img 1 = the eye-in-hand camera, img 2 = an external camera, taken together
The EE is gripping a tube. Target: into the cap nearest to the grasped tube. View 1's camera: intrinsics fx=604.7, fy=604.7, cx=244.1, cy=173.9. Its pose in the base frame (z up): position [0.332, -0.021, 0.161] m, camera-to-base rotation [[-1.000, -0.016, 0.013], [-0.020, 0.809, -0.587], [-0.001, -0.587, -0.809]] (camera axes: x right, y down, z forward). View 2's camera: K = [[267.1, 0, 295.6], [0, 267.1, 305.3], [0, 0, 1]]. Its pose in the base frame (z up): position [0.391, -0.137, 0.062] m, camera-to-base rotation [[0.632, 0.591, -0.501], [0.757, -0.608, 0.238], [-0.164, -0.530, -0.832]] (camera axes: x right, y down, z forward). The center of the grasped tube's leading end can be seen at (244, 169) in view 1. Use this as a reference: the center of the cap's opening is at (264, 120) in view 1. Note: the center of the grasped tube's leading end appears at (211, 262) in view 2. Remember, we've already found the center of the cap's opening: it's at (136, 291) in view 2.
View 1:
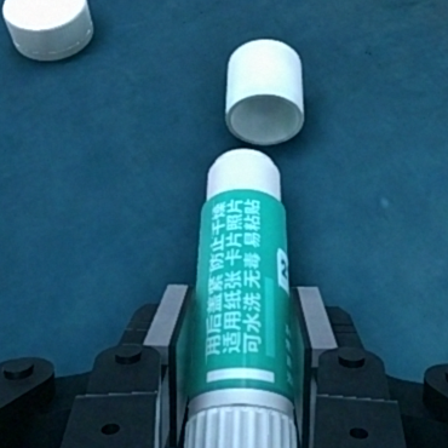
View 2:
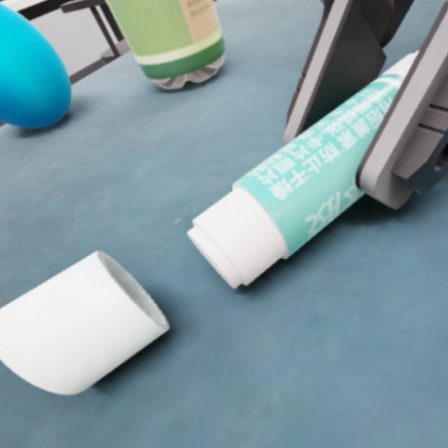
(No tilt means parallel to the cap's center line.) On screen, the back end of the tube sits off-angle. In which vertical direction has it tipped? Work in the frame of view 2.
Up
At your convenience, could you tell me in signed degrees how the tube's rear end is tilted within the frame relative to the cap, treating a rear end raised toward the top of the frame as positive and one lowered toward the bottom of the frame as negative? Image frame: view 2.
+4°
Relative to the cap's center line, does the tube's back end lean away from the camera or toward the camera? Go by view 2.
toward
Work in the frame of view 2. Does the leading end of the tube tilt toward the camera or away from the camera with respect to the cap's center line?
away
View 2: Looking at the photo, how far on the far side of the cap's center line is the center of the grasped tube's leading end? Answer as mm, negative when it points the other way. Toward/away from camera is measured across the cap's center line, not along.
-5
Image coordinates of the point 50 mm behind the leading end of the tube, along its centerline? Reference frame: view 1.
(242, 320)
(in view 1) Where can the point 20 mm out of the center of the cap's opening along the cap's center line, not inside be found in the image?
(264, 170)
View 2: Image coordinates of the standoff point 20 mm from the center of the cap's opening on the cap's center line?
(201, 248)
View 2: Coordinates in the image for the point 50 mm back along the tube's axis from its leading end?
(343, 158)
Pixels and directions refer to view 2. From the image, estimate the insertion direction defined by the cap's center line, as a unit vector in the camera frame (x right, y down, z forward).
[-0.76, 0.61, -0.24]
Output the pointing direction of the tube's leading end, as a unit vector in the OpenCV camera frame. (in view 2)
[-0.74, 0.65, -0.18]
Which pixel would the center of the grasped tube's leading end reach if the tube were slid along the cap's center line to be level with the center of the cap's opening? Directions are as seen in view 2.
(146, 306)
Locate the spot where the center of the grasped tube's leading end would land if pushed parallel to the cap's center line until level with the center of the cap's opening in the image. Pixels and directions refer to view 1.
(245, 121)
